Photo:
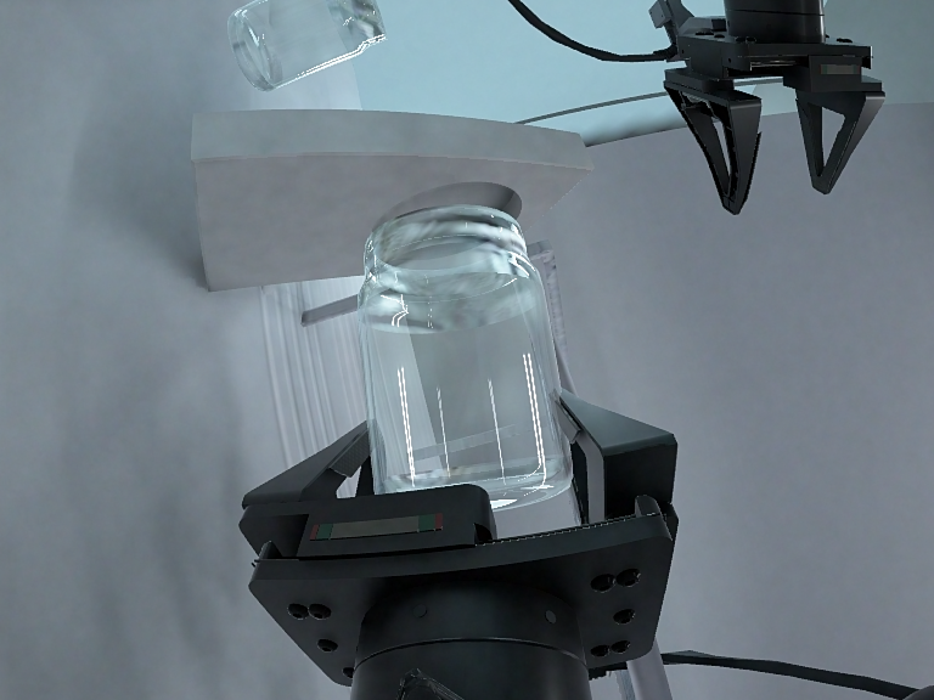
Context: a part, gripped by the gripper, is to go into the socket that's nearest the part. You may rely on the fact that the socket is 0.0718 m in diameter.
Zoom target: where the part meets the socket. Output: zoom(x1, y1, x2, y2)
zoom(190, 110, 660, 580)
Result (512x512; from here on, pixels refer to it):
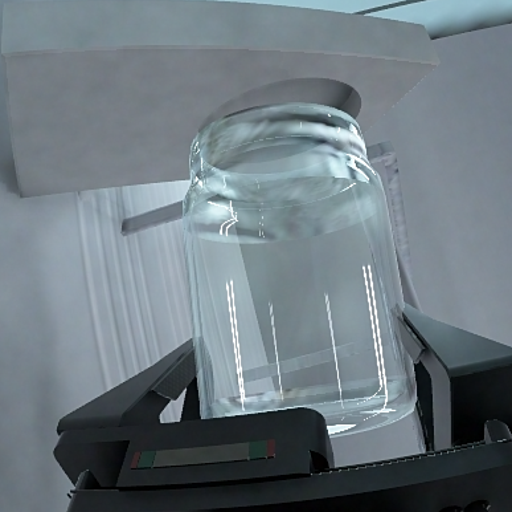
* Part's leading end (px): (275, 144)
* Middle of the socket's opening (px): (279, 125)
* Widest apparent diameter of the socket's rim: 170 px
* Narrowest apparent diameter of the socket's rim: 75 px
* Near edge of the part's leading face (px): (263, 103)
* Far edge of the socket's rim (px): (287, 157)
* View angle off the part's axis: 65°
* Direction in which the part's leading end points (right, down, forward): [-0.13, -0.97, 0.21]
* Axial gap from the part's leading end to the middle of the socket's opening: 11 mm
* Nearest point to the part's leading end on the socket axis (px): (286, 149)
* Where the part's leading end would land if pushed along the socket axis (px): (269, 119)
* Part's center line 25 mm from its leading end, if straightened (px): (291, 201)
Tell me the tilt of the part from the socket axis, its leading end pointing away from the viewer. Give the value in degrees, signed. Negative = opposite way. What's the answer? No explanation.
+1
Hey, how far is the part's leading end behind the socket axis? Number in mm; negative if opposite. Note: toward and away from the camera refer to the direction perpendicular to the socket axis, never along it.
-8
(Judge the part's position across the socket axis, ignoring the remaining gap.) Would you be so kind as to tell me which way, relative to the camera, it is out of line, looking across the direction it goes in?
Toward the camera
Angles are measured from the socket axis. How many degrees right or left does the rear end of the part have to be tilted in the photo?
7° right.
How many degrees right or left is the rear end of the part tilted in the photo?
7° left.
